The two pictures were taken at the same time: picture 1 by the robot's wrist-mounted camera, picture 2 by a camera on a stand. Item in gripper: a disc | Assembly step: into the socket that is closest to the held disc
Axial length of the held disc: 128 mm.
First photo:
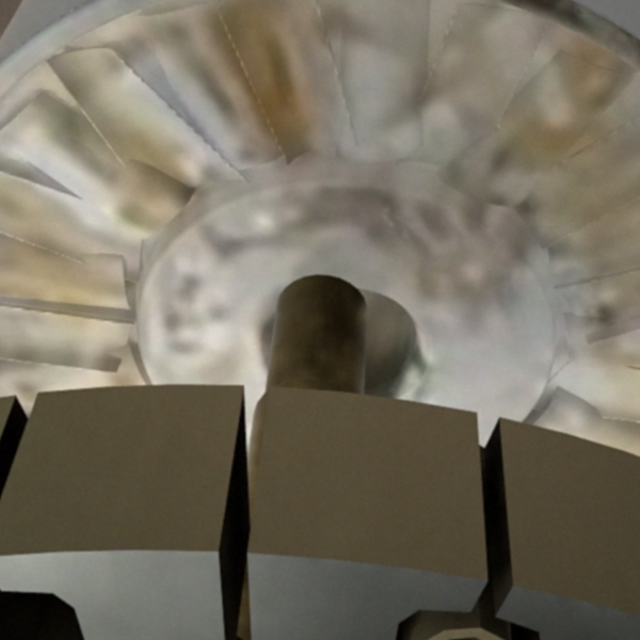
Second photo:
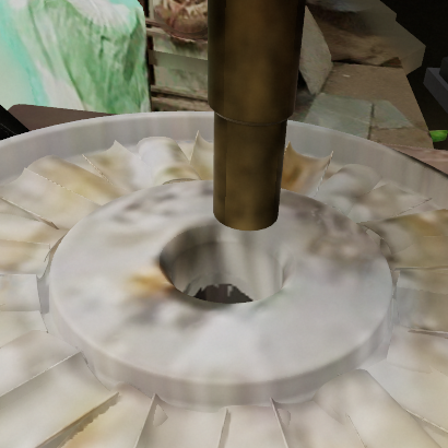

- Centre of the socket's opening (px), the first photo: (345, 351)
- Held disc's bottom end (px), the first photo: (322, 308)
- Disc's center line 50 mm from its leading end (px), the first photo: (296, 604)
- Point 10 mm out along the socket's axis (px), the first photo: (341, 398)
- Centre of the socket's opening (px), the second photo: (228, 259)
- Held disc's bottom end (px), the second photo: (245, 213)
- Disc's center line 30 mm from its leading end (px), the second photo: (254, 56)
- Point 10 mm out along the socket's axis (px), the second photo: (229, 214)
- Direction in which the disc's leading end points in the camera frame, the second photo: [-0.12, 0.72, 0.69]
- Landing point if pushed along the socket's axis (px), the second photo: (245, 227)
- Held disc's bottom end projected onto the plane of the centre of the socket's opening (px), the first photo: (323, 293)

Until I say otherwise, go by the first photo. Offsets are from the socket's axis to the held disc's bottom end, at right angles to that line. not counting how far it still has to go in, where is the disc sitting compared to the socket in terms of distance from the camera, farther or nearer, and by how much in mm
nearer, 11 mm

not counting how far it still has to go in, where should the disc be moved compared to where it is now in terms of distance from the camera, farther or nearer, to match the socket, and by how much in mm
farther, 11 mm

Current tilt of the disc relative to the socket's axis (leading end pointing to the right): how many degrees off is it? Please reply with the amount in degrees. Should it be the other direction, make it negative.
-0.6

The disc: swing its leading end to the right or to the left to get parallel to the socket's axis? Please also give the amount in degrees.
Right, 0.6°

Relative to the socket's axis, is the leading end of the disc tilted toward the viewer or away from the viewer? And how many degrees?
Away, 0.3°
